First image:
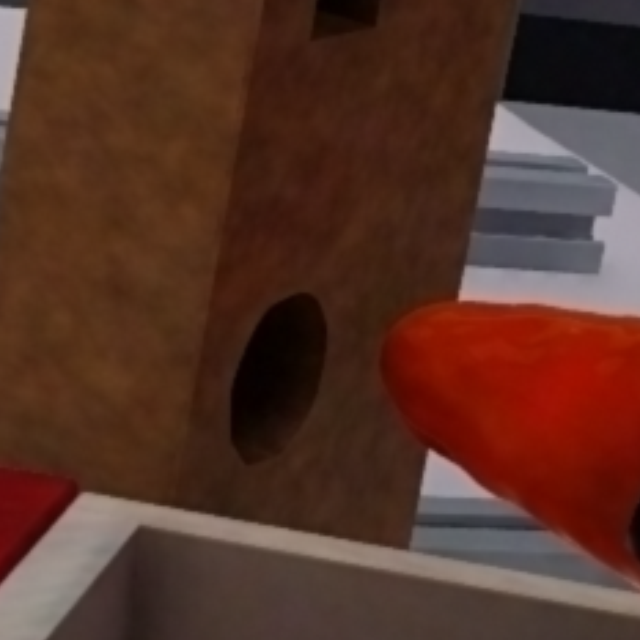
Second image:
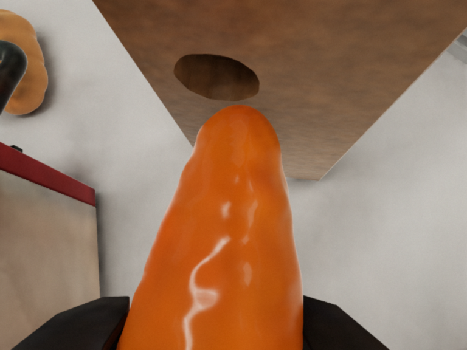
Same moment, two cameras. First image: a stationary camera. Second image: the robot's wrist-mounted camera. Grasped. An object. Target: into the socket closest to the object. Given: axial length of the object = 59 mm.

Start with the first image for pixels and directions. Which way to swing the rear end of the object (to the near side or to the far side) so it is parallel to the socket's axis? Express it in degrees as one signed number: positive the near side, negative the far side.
1
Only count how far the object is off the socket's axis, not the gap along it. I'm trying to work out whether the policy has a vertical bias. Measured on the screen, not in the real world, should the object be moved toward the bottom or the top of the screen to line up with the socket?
Bottom
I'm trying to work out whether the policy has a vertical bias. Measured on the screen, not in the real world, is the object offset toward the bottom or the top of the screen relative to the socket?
Top
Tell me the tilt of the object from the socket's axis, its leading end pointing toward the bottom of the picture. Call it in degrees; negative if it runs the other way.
-1
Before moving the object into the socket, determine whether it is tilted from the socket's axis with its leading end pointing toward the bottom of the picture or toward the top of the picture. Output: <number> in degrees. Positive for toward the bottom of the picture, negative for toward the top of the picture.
-1
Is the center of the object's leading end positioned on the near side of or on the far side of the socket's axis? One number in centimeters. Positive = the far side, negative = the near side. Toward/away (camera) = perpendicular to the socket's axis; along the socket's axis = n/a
0.50
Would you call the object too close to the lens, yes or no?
No
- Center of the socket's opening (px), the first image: x=279, y=377
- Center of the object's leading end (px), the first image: x=388, y=346
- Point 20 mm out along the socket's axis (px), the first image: x=447, y=437
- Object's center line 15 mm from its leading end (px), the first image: x=515, y=393
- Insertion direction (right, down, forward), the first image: [-0.84, -0.27, 0.48]
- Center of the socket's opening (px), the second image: x=217, y=80
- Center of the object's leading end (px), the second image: x=243, y=107
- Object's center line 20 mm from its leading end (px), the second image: x=230, y=210
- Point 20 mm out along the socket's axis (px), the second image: x=202, y=168
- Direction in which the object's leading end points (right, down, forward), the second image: [0.12, -0.97, 0.19]
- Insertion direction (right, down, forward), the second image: [0.14, -0.97, 0.21]
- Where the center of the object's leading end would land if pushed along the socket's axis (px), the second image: x=248, y=70
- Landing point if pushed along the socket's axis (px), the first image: x=321, y=323
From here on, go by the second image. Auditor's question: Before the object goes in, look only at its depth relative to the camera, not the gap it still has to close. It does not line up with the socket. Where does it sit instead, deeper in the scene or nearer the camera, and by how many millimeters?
Nearer the camera, 5.8 mm
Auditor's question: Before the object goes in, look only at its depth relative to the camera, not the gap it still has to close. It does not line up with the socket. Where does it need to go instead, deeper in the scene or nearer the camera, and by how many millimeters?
Deeper in the scene, 5.8 mm
